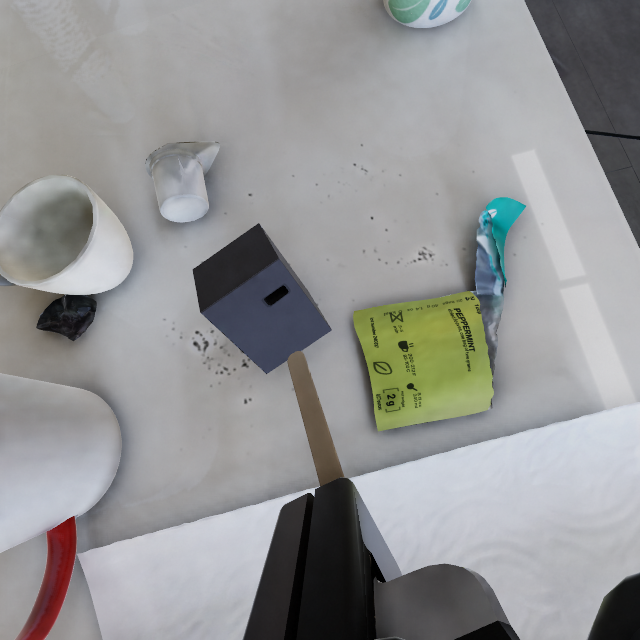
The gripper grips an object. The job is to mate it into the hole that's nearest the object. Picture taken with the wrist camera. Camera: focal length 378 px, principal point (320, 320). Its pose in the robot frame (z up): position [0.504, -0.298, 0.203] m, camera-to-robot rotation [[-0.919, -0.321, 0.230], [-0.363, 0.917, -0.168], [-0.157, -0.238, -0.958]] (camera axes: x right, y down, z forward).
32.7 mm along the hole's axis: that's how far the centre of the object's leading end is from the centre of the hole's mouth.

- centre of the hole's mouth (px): (276, 295)
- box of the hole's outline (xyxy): [264, 285, 288, 305]
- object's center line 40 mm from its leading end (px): (327, 468)
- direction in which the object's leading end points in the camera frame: [-0.24, -0.58, 0.78]
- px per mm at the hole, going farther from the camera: 2.2
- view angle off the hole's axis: 35.3°
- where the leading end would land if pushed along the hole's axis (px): (269, 298)
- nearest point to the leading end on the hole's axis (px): (302, 350)
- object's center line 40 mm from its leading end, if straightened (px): (344, 464)
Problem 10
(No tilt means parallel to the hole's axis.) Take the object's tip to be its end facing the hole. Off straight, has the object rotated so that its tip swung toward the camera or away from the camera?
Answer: Away from the camera
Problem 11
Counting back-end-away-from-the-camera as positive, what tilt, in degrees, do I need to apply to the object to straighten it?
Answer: 2.4 degrees
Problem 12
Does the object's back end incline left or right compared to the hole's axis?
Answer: left
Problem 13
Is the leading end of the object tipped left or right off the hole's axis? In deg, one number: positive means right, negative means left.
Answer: 5.4
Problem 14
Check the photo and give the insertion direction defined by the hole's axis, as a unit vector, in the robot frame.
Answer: [0.67, -0.53, -0.53]
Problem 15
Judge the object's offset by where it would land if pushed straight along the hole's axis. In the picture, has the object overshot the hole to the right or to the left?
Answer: It has overshot to the left.
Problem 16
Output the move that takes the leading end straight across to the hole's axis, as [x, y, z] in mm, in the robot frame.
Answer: [-2.0, -1.8, -0.7]
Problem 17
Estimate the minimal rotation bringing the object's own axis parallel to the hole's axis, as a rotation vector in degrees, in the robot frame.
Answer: [0, -4, 4]
